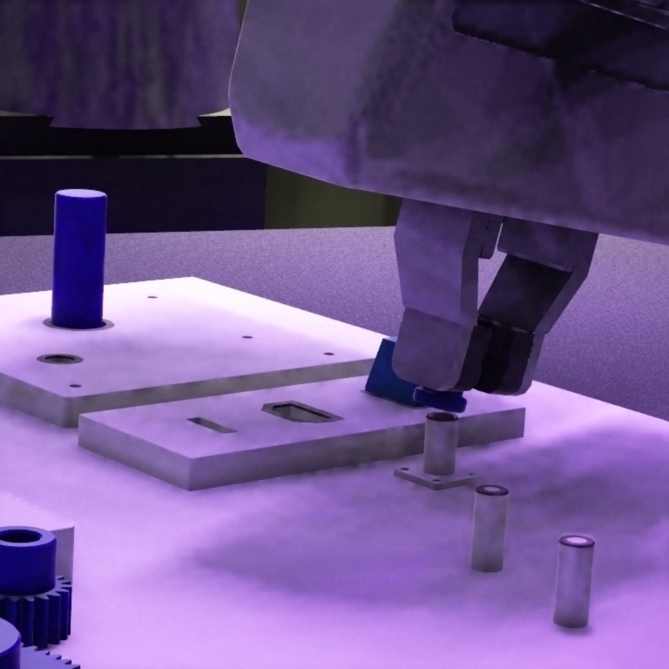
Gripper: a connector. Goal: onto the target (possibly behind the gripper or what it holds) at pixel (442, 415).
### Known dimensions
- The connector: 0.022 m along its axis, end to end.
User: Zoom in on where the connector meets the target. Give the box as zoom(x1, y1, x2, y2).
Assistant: zoom(380, 370, 480, 470)
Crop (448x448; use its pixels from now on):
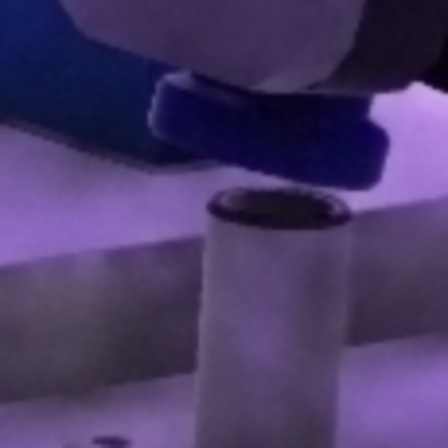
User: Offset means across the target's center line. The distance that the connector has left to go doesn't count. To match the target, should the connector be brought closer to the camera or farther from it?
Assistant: Farther
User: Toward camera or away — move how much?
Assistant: 2 mm away from the camera.
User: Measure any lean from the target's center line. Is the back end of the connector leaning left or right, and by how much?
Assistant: Right, 10°
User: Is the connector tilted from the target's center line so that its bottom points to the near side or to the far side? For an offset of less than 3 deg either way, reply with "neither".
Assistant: near side
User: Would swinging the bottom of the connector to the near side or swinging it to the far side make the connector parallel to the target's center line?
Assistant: far side
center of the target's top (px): [280, 202]
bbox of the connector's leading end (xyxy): [146, 127, 378, 192]
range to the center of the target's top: 66.1 cm
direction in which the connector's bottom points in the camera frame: [-0.24, 0.96, 0.10]
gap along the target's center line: 3 mm
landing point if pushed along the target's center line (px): [259, 208]
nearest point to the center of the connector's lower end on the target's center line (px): [283, 154]
